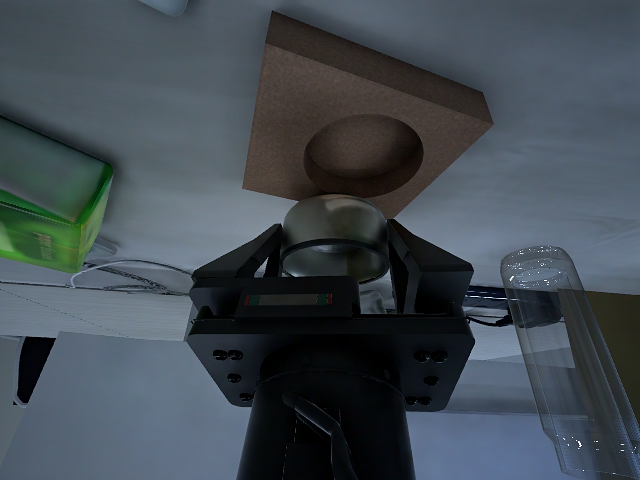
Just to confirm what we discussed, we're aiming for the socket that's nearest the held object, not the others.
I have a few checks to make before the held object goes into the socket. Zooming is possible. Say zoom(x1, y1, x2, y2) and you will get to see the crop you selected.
zoom(190, 50, 470, 330)
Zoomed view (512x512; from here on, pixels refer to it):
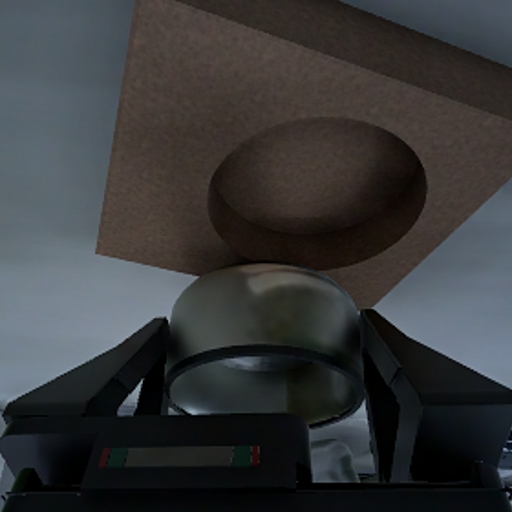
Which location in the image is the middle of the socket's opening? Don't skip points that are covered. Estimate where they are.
[314, 208]
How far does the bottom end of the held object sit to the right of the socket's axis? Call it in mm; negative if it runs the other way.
-18.2
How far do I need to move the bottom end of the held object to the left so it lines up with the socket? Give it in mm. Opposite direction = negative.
-18.2
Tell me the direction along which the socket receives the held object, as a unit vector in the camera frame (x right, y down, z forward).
[0.03, -0.88, 0.46]
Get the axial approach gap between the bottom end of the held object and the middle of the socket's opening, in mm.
15.1 mm
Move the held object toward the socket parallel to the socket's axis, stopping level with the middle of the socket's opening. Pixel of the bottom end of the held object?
[264, 276]
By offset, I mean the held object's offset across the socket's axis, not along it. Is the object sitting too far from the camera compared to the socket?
Yes
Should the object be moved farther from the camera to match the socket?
No
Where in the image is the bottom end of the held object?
[264, 309]
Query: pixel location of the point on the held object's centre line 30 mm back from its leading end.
[263, 379]
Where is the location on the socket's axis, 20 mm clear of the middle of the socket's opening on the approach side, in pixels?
[316, 256]
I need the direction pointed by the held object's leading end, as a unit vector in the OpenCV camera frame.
[0.04, -0.88, 0.48]
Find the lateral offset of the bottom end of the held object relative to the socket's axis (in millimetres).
42.9 mm
